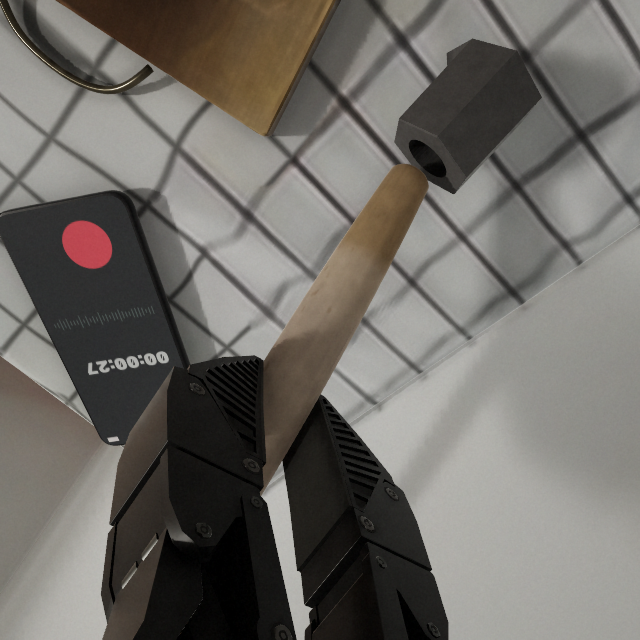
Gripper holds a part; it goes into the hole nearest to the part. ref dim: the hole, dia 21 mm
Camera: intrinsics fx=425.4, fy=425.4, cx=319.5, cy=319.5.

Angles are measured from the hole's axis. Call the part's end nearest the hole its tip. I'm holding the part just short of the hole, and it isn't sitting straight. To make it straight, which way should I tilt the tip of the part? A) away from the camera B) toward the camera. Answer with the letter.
B
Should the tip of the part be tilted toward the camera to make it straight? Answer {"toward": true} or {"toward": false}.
{"toward": true}
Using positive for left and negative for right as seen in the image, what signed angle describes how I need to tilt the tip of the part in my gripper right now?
-11°
